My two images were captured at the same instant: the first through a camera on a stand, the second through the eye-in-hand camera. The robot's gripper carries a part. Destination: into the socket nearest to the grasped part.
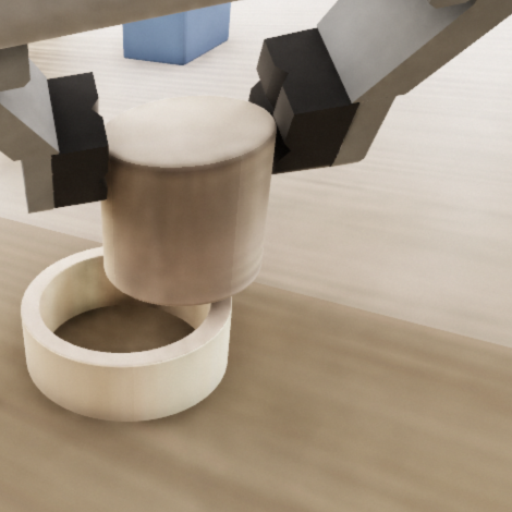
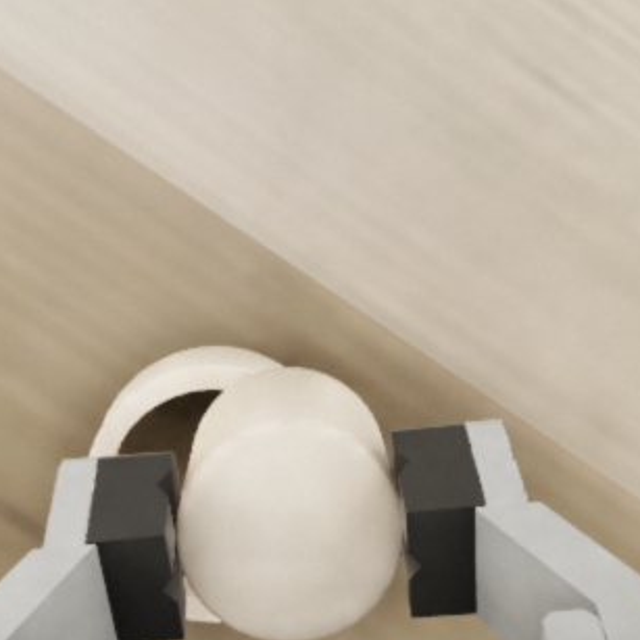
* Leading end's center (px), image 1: (179, 263)
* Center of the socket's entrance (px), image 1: (121, 299)
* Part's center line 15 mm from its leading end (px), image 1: (181, 197)
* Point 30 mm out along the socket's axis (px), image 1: (117, 161)
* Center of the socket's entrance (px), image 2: (212, 495)
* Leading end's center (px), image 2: (288, 460)
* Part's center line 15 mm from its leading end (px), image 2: (289, 495)
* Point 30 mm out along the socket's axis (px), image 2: (199, 577)
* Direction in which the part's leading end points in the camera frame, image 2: [-0.01, -0.08, 1.00]
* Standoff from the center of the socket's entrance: 3.0 mm
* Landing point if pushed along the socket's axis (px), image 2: (288, 454)
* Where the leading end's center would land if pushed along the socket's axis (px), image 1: (179, 276)

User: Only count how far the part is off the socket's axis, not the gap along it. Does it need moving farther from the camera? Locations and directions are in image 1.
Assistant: No.

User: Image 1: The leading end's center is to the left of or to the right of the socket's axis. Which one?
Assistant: Right

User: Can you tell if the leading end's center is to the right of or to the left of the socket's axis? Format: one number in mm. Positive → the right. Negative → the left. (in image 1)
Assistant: +11.0

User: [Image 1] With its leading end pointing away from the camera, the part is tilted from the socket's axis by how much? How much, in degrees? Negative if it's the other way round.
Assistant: 0

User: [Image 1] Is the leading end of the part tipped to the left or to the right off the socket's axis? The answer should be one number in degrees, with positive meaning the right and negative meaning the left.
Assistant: 0

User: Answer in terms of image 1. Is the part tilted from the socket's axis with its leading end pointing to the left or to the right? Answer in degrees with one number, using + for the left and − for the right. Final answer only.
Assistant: 0

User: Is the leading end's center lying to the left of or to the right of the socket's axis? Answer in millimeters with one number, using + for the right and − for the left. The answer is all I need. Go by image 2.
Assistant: +11.3
